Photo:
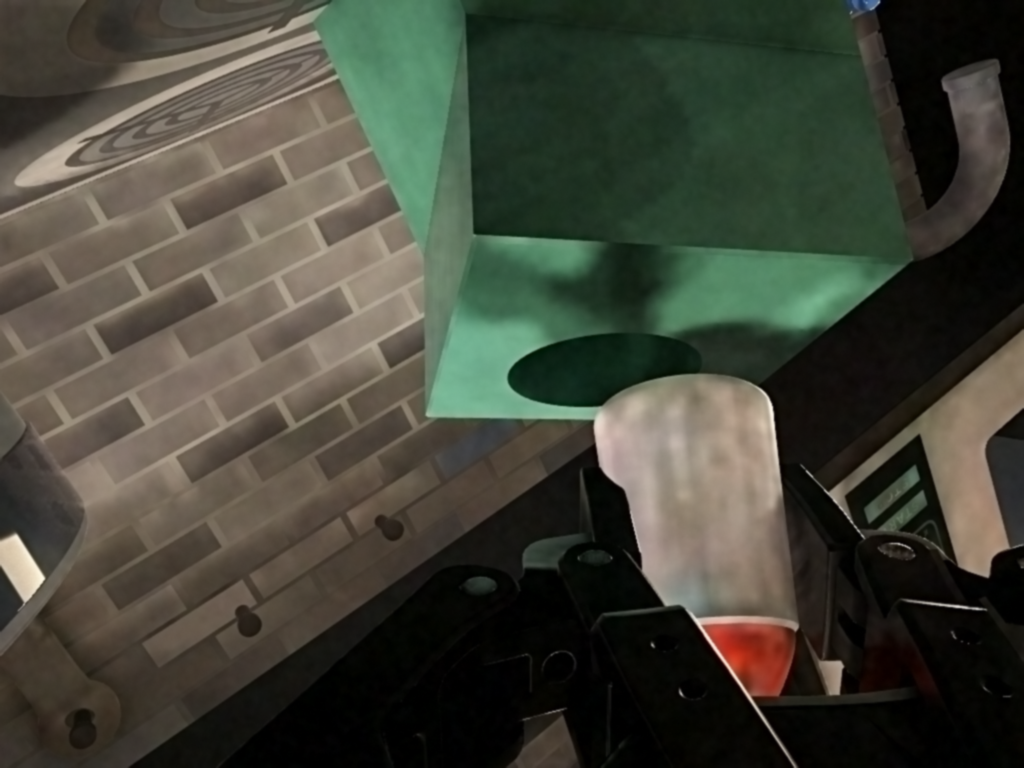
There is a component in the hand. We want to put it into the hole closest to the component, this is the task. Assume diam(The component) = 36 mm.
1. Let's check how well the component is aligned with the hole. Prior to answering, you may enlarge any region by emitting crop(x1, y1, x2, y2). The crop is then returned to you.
crop(410, 168, 1010, 768)
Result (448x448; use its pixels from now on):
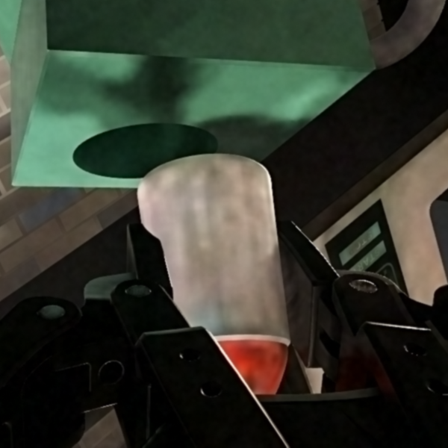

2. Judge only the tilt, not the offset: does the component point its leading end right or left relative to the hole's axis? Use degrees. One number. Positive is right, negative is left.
0.3

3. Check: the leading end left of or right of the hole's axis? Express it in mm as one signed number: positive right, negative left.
14

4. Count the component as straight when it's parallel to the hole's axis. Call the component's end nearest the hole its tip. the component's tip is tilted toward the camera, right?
no

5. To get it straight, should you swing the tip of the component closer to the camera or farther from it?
closer

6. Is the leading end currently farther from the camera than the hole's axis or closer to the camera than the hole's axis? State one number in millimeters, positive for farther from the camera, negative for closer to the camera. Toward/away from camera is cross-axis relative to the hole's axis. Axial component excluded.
9

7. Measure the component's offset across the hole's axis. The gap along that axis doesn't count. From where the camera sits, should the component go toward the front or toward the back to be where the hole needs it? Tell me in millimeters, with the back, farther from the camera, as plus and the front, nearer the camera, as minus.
-9 mm
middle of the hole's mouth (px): (144, 153)
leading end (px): (201, 180)
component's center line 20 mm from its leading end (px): (210, 249)
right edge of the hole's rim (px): (218, 145)
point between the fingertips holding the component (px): (204, 255)
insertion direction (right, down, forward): [-0.05, -0.93, 0.36]
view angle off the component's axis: 66.1°
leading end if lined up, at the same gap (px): (146, 174)
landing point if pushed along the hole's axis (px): (199, 160)
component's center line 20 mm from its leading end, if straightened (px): (211, 251)
